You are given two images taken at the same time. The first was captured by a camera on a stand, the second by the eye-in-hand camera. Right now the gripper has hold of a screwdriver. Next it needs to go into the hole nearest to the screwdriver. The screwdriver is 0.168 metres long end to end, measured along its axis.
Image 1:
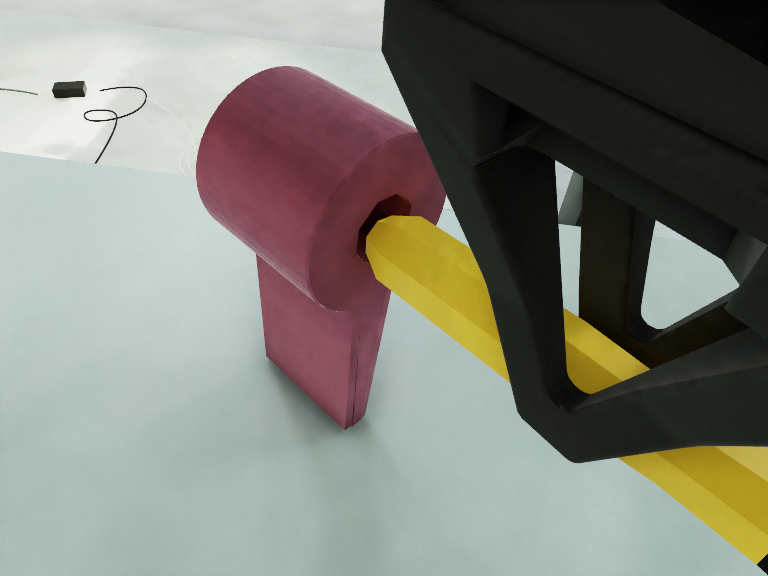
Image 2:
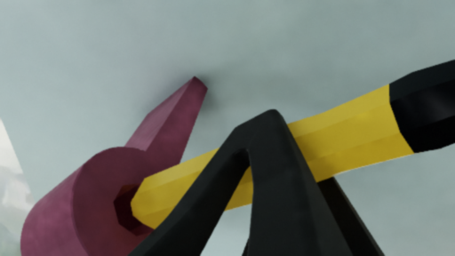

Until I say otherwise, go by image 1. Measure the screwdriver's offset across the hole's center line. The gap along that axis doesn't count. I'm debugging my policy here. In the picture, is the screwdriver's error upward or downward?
Downward

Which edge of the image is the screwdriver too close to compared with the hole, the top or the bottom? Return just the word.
bottom

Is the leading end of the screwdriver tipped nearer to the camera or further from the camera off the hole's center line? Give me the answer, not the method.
Further

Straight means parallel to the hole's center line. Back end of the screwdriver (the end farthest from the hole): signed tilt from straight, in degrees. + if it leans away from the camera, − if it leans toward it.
-7°

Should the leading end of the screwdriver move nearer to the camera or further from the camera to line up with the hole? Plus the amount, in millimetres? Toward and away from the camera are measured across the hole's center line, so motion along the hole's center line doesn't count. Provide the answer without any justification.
0 mm

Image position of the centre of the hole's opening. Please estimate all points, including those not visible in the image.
(384, 228)

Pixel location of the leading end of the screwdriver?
(383, 237)

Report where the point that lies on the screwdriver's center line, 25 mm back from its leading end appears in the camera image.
(455, 288)

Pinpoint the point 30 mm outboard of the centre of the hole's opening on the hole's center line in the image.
(479, 292)

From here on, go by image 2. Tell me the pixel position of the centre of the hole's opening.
(138, 208)

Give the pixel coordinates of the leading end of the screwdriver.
(144, 206)

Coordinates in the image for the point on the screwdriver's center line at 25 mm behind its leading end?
(189, 191)

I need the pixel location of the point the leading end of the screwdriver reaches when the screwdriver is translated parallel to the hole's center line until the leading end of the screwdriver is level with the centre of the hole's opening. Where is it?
(142, 207)

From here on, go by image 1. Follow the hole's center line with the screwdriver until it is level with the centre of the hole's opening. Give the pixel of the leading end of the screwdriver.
(380, 235)

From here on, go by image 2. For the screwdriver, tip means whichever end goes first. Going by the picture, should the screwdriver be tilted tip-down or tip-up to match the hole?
tip-down

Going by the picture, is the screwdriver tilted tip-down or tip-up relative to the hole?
tip-up
